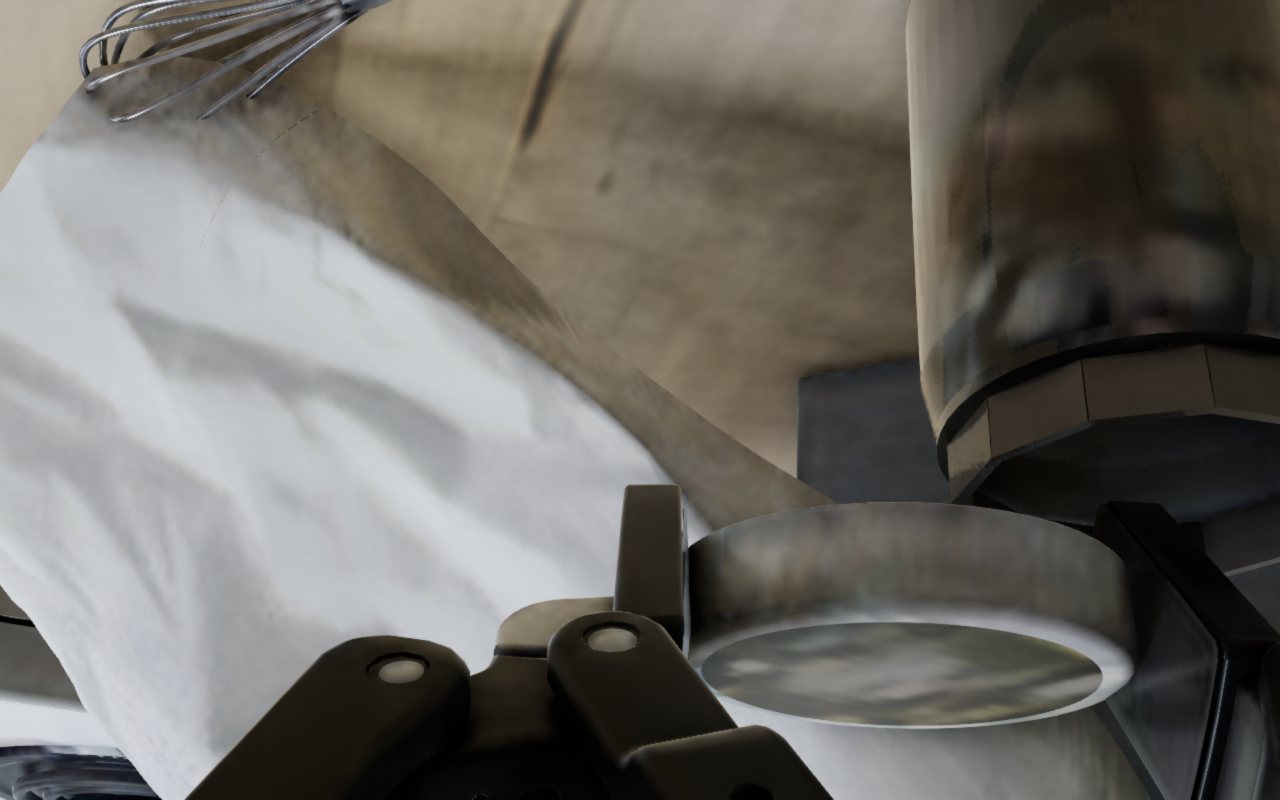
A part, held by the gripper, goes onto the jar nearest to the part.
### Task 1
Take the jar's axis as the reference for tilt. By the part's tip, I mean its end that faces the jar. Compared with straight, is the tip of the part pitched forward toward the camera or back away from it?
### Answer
The tip is pitched forward toward the camera.
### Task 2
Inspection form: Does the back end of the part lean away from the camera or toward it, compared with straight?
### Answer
The back end leans 4° away from the camera.
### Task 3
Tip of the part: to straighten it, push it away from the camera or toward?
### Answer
Away
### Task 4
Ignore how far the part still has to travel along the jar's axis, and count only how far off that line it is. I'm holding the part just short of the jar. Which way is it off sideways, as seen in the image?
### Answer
Left.
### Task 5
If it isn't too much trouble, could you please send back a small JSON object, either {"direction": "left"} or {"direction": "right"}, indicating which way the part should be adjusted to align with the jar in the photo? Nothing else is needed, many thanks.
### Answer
{"direction": "right"}
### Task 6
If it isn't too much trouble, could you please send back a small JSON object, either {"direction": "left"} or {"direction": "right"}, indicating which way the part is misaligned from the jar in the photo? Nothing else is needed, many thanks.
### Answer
{"direction": "left"}
